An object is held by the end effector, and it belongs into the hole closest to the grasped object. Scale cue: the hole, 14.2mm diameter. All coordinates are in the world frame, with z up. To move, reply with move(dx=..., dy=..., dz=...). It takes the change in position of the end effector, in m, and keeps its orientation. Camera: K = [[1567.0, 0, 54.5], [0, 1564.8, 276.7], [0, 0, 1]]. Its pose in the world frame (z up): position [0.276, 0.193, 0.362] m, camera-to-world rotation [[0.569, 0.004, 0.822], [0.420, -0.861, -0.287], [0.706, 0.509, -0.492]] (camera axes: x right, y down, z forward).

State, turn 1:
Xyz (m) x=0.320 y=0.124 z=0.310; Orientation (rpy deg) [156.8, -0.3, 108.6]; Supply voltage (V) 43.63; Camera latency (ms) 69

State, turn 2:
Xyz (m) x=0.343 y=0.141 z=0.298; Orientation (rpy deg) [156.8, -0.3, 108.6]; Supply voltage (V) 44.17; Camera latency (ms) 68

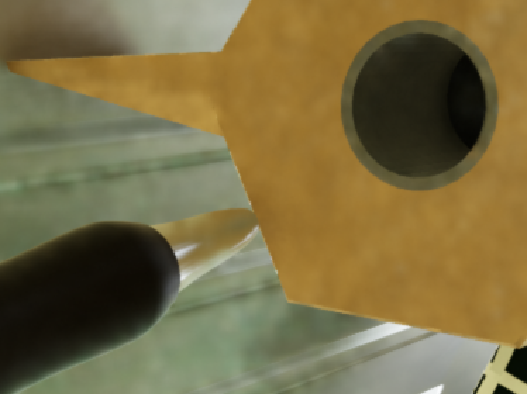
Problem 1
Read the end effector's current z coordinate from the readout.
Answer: 0.298
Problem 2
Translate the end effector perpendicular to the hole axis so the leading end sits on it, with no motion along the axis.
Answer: move(dx=-0.002, dy=0.013, dz=0.003)
